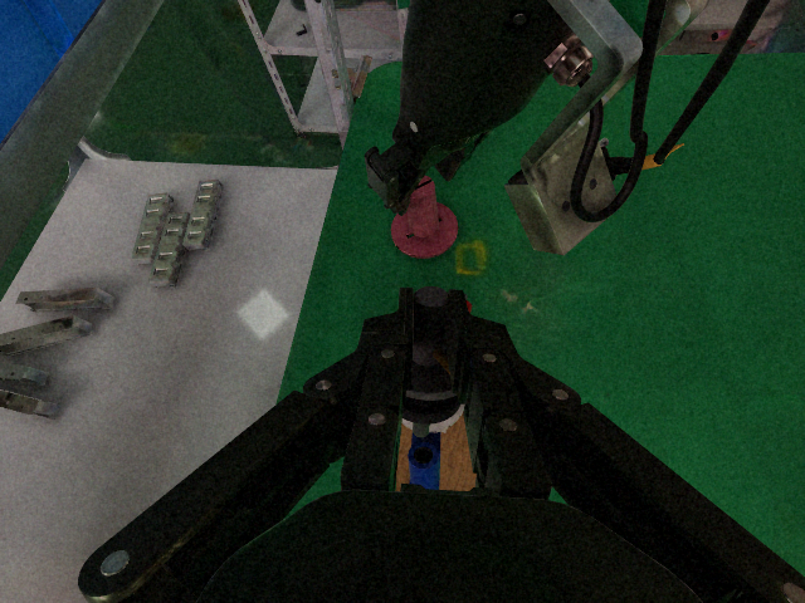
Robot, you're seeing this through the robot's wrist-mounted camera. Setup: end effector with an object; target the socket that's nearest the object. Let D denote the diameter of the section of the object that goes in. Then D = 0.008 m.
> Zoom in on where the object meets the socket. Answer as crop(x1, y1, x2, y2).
crop(360, 380, 520, 540)
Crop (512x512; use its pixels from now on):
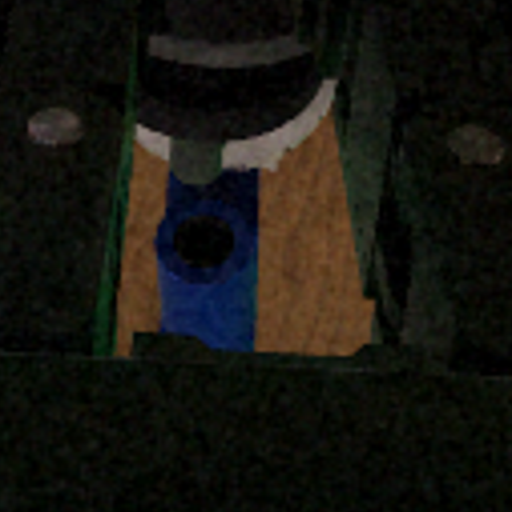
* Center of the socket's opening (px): [204, 240]
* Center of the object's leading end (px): [195, 167]
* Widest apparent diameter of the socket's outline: 51 px
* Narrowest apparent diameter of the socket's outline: 46 px
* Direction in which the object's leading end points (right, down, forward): [-0.03, 0.83, 0.55]
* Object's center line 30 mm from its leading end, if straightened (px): [186, 36]
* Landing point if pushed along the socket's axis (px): [203, 286]

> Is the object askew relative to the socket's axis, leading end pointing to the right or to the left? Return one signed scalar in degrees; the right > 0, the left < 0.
-6

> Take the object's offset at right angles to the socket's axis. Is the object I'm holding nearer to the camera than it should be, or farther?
It's nearer than it should be.

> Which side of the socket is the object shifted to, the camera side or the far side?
The camera side, 8 mm.

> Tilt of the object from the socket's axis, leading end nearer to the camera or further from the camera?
Nearer
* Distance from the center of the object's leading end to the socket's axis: 8 mm
